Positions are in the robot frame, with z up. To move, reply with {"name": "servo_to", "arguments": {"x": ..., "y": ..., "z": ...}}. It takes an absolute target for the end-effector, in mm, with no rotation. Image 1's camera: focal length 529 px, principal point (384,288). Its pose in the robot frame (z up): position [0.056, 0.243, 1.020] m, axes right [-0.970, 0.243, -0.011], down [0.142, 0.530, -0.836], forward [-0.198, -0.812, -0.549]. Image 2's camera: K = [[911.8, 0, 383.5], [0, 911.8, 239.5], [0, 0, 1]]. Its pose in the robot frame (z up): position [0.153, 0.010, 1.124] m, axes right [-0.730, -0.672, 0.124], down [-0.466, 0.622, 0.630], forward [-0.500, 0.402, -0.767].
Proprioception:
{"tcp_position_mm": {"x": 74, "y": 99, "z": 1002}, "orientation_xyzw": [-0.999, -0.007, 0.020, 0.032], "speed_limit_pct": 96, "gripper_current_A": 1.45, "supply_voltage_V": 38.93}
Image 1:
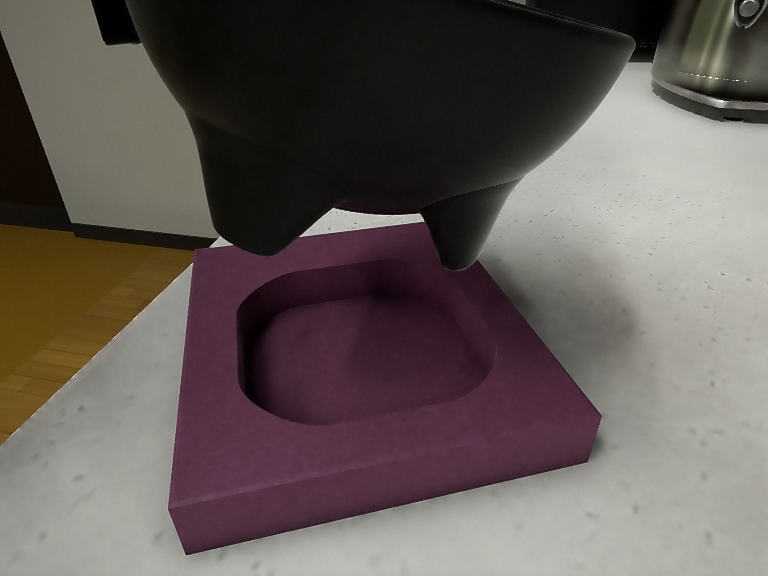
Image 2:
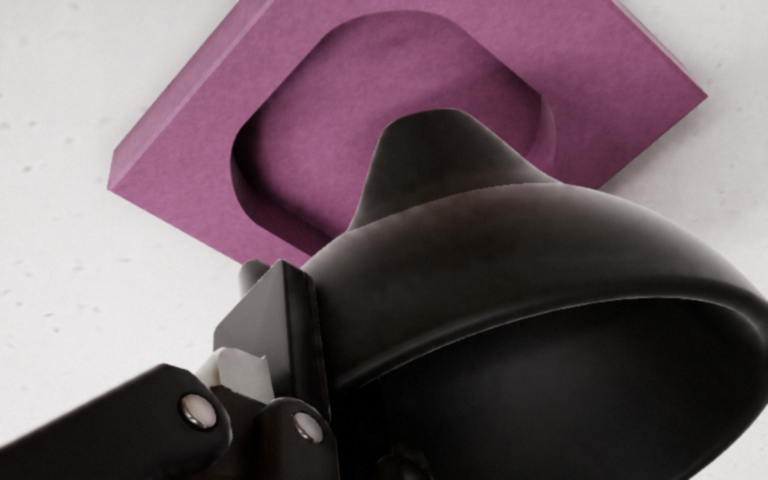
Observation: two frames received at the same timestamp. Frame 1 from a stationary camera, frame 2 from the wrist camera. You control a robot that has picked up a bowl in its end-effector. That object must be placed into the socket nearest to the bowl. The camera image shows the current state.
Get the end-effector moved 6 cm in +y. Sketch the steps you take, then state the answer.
Now at {"x": 74, "y": 99, "z": 1002}
Move by {"x": 0, "y": 60, "z": 0}
x: 74 + 0 = 74
y: 99 + 60 = 159
z: 1002 + 0 = 1002
Answer: {"name": "servo_to", "arguments": {"x": 74, "y": 159, "z": 1002}}
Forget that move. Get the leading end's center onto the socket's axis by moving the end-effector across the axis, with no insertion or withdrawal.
{"name": "servo_to", "arguments": {"x": 70, "y": 103, "z": 1002}}
